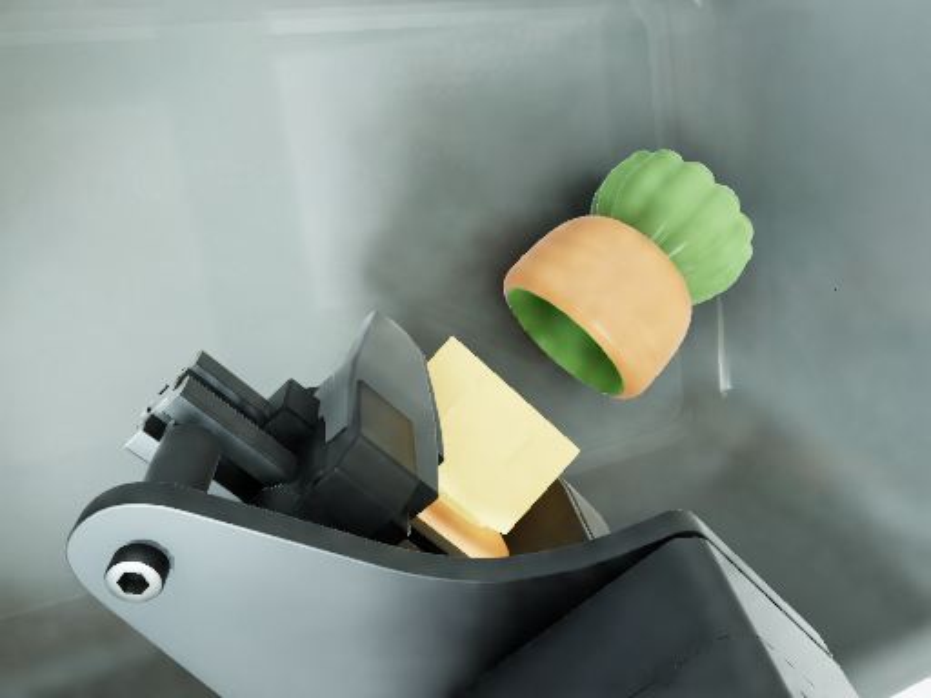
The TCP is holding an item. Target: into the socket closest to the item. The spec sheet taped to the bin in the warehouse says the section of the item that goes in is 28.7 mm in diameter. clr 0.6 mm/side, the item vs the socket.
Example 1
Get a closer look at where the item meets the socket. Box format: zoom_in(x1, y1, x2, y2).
zoom_in(340, 130, 820, 610)
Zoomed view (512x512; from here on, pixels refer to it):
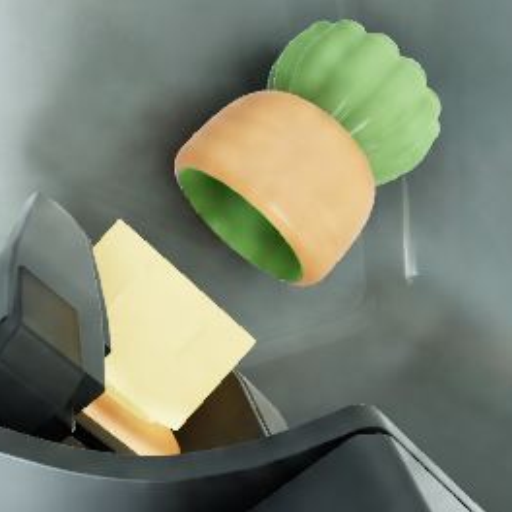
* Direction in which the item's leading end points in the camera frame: [0.66, -0.75, 0.00]

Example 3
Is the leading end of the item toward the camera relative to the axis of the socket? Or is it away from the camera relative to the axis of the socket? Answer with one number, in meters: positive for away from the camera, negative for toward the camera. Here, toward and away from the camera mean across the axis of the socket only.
-0.0183

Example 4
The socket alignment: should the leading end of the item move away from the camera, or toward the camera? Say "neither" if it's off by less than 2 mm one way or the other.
Away
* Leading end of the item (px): (187, 278)
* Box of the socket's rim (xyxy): [179, 168, 302, 280]
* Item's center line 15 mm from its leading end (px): (126, 347)
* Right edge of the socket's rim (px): (299, 280)
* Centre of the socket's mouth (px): (239, 225)
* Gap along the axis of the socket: 0.0179 m
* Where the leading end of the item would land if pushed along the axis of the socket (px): (258, 201)

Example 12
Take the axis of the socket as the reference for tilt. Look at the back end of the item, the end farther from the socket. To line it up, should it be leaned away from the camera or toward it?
Toward it

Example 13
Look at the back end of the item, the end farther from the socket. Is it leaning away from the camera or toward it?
Away
